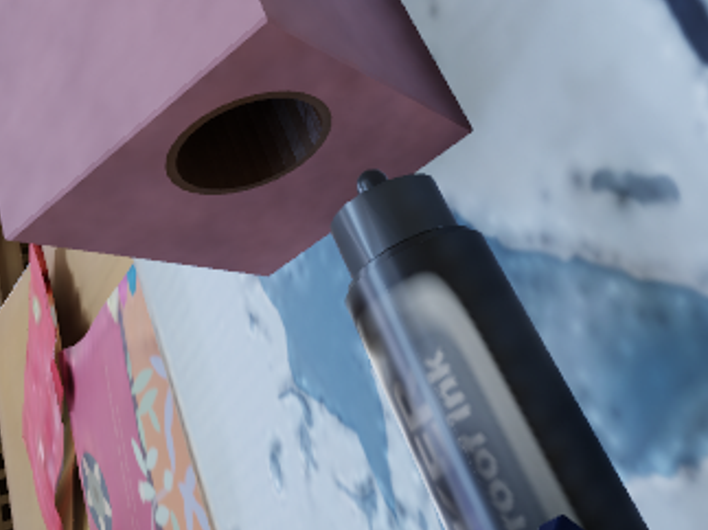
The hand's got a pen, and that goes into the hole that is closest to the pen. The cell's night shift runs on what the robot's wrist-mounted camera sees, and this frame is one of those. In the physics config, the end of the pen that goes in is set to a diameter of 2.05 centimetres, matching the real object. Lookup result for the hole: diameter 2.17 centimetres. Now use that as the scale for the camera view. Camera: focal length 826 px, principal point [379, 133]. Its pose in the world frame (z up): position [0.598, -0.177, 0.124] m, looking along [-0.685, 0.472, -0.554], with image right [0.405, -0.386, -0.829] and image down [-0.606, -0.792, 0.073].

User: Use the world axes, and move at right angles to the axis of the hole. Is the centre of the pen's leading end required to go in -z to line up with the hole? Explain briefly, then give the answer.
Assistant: Move right ≈ -13.4 mm, along [0.55, 0.00, -0.84]
Move away from the camera ≈ -1.9 mm, along [-0.84, 0.00, -0.55]
z: -13.4 × -0.84 + -1.9 × -0.55 = 12.3 mm
Answer: No
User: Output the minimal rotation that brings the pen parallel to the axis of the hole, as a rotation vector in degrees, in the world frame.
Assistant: [-2, 0, 1]
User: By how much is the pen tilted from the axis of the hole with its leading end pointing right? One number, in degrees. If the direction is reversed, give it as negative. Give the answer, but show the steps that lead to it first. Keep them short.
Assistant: Leading end at [365, 171]
30 mm back along its center line: [464, 368]
If it were straight, that would be at [458, 370]
The difference has a component of 7.3 px right
At about 8.06 px/mm, that's 7.3 / 8.06 = 0.9 mm
Its tail end leans asin(0.9 / 30) = 2° that way, so its leading end points left
Answer: -2
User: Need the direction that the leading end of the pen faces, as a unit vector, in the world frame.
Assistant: [0.01, 1.00, 0.04]
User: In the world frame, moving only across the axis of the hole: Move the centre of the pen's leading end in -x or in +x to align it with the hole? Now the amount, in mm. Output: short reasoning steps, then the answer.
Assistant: Move right ≈ -13.4 mm, along [0.55, 0.00, -0.84]
Move away from the camera ≈ -1.9 mm, along [-0.84, 0.00, -0.55]
x: -13.4 × 0.55 + -1.9 × -0.84 = -5.8 mm
Answer: 5.8 mm -x
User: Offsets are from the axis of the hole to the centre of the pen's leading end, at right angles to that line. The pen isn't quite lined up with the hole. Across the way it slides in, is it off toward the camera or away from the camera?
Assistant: away
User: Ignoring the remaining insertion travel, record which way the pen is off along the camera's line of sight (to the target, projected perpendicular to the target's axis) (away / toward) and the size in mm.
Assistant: Away, 1.9 mm
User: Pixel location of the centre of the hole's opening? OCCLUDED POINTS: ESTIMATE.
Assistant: [251, 146]
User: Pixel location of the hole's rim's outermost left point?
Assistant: [179, 176]
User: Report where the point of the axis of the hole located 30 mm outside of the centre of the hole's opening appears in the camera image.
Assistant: [326, 337]
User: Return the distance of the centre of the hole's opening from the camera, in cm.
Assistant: 11.9 cm
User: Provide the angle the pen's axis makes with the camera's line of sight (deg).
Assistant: 66
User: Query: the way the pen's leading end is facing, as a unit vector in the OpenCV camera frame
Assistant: [-0.42, -0.79, 0.44]
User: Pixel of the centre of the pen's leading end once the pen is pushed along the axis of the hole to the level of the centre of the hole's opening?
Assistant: [339, 116]
